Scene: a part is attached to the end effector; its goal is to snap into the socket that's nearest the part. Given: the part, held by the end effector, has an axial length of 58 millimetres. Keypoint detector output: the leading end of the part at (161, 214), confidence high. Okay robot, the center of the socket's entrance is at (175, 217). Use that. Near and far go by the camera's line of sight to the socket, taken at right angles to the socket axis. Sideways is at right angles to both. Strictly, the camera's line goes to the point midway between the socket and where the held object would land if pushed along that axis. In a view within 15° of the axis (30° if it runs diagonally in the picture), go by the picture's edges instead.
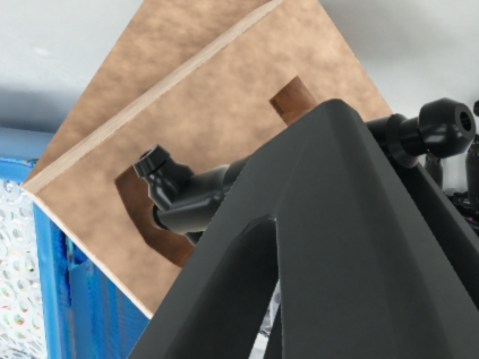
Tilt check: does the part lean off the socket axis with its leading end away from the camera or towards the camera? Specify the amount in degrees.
8° towards
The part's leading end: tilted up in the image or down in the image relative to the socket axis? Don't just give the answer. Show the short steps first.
Leading end at (161, 214)
50 mm back along its center line: (401, 141)
If it were straight, that would be at (326, 262)
The difference has a component of 143.3 px up in the image
At about 10.35 px/mm, that's 143.3 / 10.35 = 13.8 mm
Its tail end leans asin(13.8 / 50) = 16° that way, so its leading end points down in the image
Answer: Down
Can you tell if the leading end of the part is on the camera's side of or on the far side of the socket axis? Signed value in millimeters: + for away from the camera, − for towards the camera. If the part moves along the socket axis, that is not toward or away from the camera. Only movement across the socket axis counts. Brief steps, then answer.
Leading end at (161, 214), socket at (175, 217)
Gap along the axis ≈ 13.4 mm
Pushed straight in, it lands at (140, 208)
Its miss has a component of 36.3 px towards the camera
Scale that way ≈ 5.3 px/mm
Offset = 36.3 / 5.3 = 6.8 mm
Answer: -6.8
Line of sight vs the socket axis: 18°
